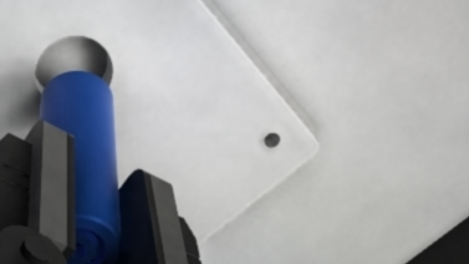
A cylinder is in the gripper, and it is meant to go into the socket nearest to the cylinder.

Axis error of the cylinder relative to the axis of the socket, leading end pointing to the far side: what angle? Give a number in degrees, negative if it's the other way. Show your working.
Leading end at [77, 100]
30 mm back along its center line: [77, 184]
If it were straight, that would be at [97, 161]
The difference has a component of 17.2 px to the far side
At about 4.54 px/mm, that's 17.2 / 4.54 = 3.8 mm
Its rear end leans asin(3.8 / 30) = 7° that way, so its leading end points to the near side
Answer: -7
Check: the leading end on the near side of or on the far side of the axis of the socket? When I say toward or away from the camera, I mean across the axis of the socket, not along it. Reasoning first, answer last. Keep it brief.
Leading end at [77, 100], socket at [73, 72]
Gap along the axis ≈ 2.4 mm
Pushed straight in, it lands at [75, 96]
Its miss has a component of 22.7 px to the far side
Scale that way ≈ 4.12 px/mm
Offset = 22.7 / 4.12 = 5.5 mm
Answer: Far side
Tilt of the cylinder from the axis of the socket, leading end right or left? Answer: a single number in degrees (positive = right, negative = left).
10
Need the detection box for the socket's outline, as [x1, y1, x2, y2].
[35, 36, 112, 108]
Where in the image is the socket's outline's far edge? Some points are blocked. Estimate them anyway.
[85, 106]
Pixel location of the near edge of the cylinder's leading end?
[66, 70]
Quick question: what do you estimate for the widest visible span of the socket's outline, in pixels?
78 px
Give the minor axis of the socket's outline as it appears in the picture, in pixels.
71 px
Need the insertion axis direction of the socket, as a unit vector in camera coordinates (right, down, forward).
[-0.12, -0.35, 0.93]
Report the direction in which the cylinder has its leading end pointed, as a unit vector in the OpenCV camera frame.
[0.01, -0.51, 0.86]
